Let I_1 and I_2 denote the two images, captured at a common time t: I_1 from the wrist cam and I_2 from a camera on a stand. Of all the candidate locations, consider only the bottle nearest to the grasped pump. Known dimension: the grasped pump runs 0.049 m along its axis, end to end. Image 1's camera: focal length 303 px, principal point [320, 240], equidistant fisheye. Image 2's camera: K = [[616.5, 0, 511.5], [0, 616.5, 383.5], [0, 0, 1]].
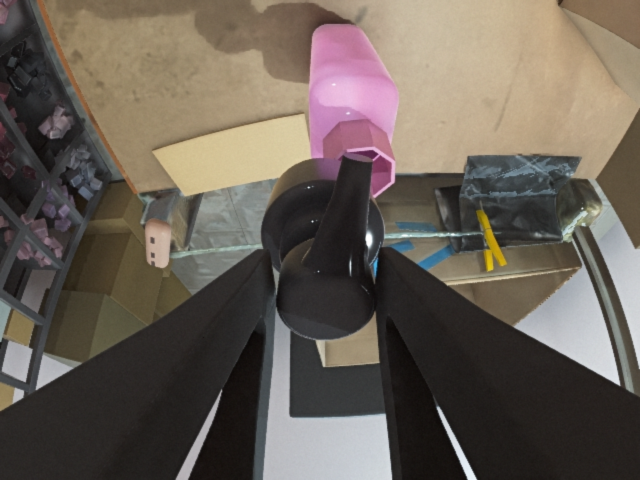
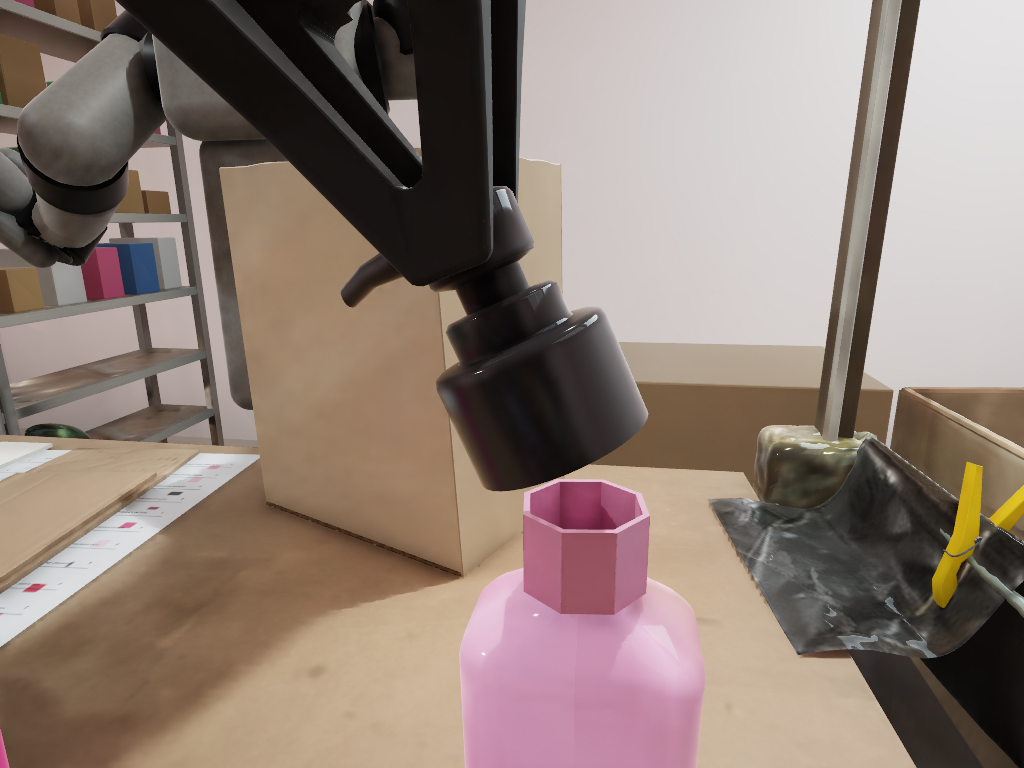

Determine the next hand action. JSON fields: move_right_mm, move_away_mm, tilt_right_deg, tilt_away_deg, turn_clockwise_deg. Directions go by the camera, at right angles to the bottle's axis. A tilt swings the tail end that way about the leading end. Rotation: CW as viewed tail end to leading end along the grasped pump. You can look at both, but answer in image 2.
{"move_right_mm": 4.7, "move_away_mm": 15.5, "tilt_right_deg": 24, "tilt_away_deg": -2, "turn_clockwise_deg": 0}
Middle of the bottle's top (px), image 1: [360, 175]
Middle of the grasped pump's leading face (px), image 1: [321, 207]
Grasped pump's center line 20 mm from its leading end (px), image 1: [323, 237]
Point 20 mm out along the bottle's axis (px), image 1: [366, 214]
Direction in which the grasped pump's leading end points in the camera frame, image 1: [-0.02, -0.51, 0.86]
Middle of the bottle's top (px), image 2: [584, 503]
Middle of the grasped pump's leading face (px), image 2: [562, 444]
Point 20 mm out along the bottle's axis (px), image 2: [586, 419]
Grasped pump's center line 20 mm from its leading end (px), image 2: [521, 352]
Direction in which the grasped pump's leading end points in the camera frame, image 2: [0.41, 0.90, 0.15]
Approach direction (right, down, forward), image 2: [0.01, 0.97, 0.25]
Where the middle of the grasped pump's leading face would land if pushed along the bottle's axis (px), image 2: [561, 536]
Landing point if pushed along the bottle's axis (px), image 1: [320, 169]
